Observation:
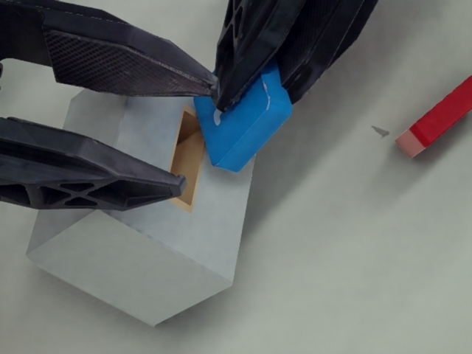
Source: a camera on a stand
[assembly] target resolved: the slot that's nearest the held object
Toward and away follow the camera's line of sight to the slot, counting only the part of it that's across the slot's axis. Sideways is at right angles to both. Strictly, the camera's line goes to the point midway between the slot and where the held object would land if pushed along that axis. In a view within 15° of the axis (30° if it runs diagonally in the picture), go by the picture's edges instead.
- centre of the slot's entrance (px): (187,157)
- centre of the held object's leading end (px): (213,135)
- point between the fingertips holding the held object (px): (235,116)
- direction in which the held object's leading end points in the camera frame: [-0.57, 0.61, 0.55]
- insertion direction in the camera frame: [-0.63, 0.38, 0.68]
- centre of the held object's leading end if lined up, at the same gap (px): (194,152)
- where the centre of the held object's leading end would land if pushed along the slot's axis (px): (205,140)

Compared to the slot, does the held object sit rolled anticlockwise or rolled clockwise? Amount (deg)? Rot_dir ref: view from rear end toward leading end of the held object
anticlockwise, 15.6 degrees

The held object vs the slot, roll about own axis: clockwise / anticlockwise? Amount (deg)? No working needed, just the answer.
anticlockwise, 15.6 degrees

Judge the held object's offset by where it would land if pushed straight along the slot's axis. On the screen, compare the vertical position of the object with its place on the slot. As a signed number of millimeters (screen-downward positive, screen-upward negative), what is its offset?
-1 mm

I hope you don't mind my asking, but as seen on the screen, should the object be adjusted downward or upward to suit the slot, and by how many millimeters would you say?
Downward, 1 mm

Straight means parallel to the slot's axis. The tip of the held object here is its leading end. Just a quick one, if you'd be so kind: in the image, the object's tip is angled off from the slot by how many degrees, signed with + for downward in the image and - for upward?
+13.3°

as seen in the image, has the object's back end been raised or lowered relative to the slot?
it's been raised.

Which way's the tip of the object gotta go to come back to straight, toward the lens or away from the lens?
Away

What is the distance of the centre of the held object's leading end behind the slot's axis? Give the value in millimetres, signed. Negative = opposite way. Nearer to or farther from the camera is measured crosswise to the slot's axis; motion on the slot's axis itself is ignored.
11

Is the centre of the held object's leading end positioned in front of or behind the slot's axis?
behind
